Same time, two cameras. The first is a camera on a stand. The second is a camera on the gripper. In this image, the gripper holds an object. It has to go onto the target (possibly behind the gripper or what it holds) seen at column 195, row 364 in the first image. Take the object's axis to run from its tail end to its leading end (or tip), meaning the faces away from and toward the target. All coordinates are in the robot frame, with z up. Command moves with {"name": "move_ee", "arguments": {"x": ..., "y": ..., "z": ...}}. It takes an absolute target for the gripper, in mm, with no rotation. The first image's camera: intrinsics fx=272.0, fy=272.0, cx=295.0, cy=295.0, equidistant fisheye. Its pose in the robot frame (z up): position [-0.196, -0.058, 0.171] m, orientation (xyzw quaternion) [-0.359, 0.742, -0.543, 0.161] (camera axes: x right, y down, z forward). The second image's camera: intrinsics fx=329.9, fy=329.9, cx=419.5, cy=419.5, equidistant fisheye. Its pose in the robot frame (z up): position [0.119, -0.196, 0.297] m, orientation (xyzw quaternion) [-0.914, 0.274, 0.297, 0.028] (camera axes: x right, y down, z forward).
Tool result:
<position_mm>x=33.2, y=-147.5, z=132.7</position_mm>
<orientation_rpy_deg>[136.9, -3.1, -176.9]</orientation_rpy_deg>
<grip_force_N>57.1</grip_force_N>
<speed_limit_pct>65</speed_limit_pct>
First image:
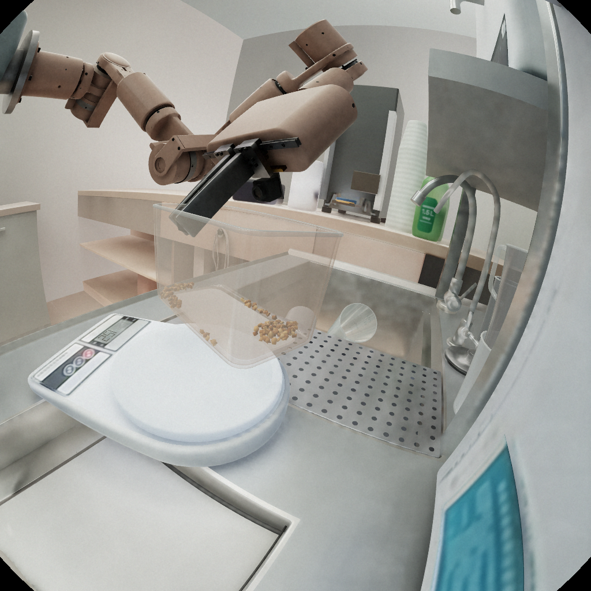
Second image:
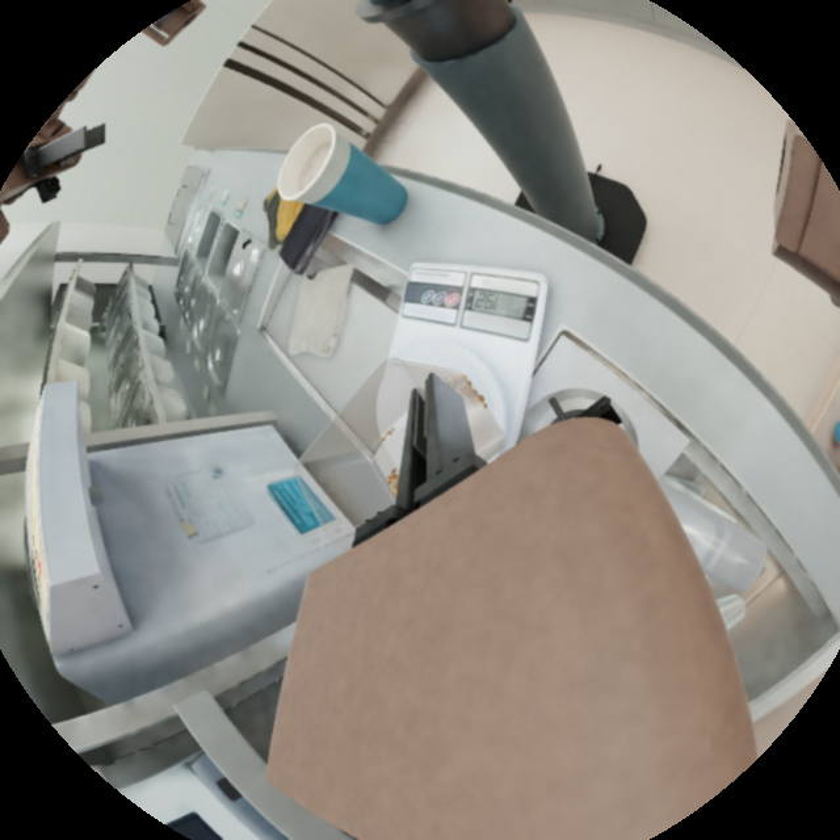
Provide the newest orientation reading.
[136.9, -3.1, -176.9]
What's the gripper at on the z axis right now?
132.7
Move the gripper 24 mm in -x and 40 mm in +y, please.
{"name": "move_ee", "arguments": {"x": 9.2, "y": -107.5, "z": 132.7}}
